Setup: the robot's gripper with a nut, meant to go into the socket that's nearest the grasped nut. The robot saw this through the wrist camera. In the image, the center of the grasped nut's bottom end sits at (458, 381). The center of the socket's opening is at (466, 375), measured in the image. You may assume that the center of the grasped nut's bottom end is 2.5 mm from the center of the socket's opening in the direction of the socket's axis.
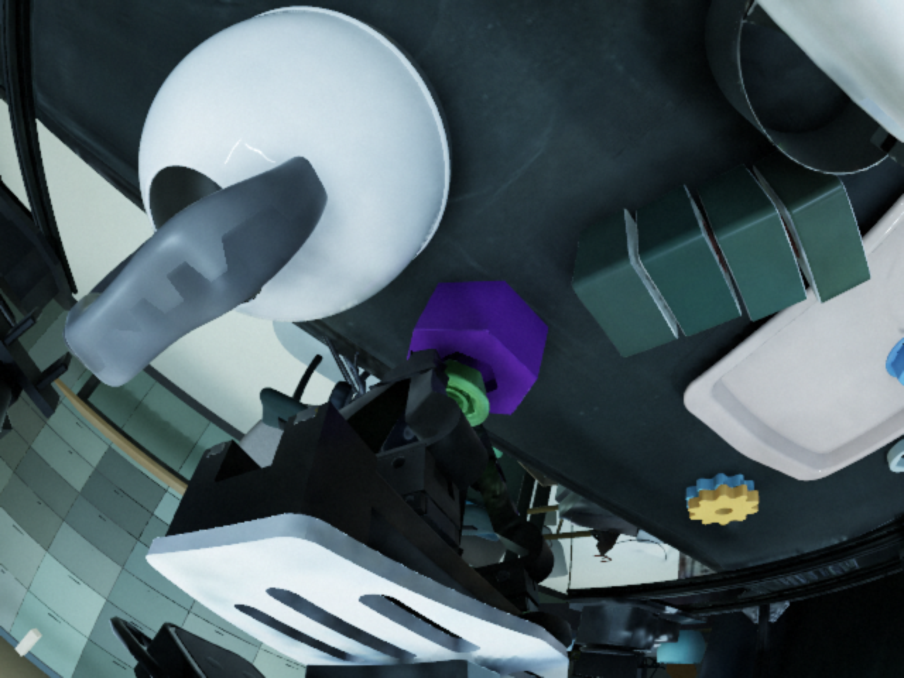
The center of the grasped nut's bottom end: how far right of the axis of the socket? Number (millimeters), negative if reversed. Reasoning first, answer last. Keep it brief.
Leading end at (458, 381), socket at (466, 375)
Gap along the axis ≈ 2.5 mm
Pushed straight in, it lands at (459, 377)
Its miss has a component of 5.5 px left
Scale that way ≈ 2.25 px/mm
Offset = 5.5 / 2.25 = 2.4 mm
Final answer: -2.4
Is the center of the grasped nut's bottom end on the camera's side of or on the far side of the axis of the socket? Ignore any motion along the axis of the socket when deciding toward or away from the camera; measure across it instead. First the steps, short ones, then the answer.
Leading end at (458, 381), socket at (466, 375)
Gap along the axis ≈ 2.5 mm
Pushed straight in, it lands at (459, 377)
Its miss has a component of 3.5 px away from the camera
Scale that way ≈ 1.33 px/mm
Offset = 3.5 / 1.33 = 2.6 mm
Final answer: far side
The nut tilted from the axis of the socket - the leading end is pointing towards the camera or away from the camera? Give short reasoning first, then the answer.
If it were straight, the nut would be seen about 55° from end-on
It's seen about 49° from end-on
Its tail end leans 55 - 49 = 6° towards the camera, so its leading end points away from the camera
Final answer: away
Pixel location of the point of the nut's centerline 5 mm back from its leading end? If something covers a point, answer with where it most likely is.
(454, 389)
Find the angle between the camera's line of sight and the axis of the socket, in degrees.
54
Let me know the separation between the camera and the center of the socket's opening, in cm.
18.3 cm
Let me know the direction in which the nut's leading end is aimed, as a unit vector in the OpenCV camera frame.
[0.30, -0.63, 0.71]
